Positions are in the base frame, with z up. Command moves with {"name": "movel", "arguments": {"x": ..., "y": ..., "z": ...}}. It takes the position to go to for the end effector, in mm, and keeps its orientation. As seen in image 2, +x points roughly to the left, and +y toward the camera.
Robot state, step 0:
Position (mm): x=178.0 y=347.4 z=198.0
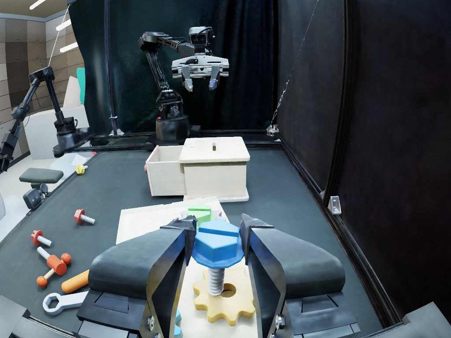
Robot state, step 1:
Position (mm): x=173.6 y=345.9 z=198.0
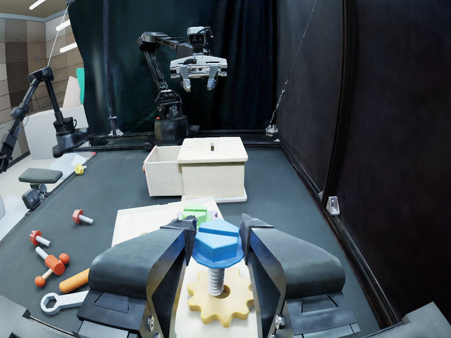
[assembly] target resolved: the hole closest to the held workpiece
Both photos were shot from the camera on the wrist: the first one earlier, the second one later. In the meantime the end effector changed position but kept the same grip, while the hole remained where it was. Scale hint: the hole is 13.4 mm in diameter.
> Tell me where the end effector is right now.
x=173.6 y=345.9 z=198.0
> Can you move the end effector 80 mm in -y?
{"name": "movel", "arguments": {"x": 173.6, "y": 265.9, "z": 198.0}}
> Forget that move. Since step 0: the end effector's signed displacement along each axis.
x=-4.4 y=-1.5 z=0.0
